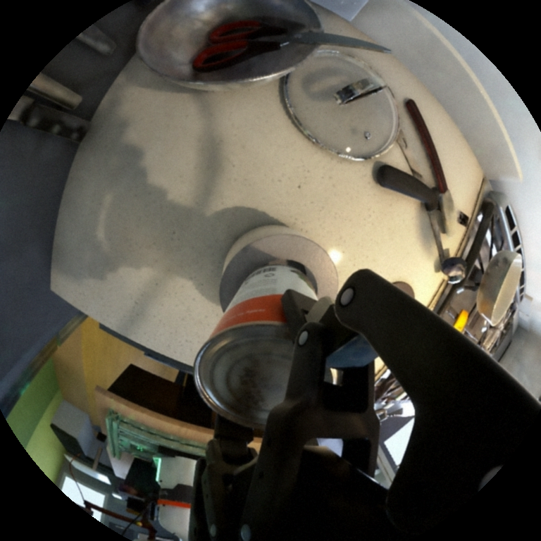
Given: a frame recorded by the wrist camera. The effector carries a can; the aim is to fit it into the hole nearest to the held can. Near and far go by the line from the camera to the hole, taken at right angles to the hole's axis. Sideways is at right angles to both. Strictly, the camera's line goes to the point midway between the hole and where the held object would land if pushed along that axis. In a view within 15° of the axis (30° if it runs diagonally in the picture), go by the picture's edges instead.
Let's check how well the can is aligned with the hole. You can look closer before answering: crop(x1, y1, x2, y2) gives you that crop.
crop(180, 240, 380, 440)
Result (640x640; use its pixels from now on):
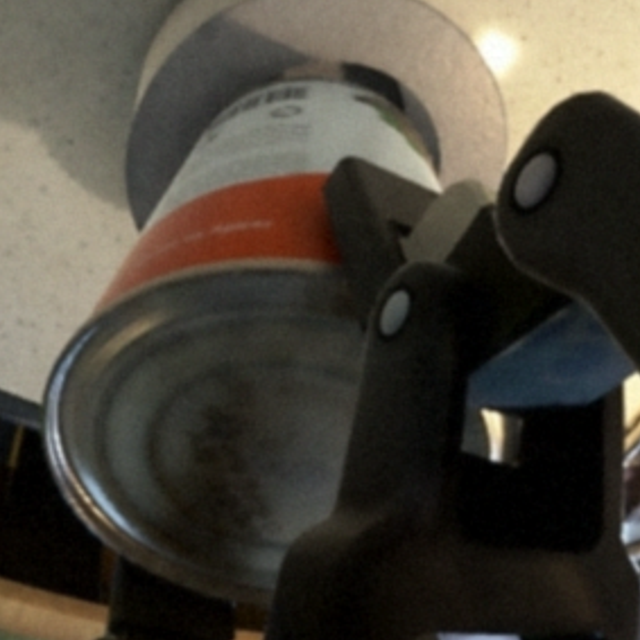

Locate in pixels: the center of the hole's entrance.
(326, 177)

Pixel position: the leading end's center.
(310, 199)

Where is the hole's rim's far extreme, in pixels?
(361, 267)

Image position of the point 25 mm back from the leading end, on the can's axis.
(306, 236)

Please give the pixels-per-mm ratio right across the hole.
3.2

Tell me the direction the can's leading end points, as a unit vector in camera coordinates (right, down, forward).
[0.06, -0.24, 0.97]

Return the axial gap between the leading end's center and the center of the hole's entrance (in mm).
12.5

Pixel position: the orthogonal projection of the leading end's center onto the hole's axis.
(334, 196)

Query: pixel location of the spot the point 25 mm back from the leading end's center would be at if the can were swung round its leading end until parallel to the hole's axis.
(326, 244)

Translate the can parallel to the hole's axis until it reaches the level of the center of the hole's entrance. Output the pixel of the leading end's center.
(303, 181)

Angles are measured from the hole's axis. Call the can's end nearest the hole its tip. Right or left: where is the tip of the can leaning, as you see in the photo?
right

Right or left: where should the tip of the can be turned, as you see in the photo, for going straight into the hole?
left

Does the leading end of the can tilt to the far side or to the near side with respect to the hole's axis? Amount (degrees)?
10° to the far side

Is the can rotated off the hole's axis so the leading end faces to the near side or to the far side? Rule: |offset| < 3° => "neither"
far side
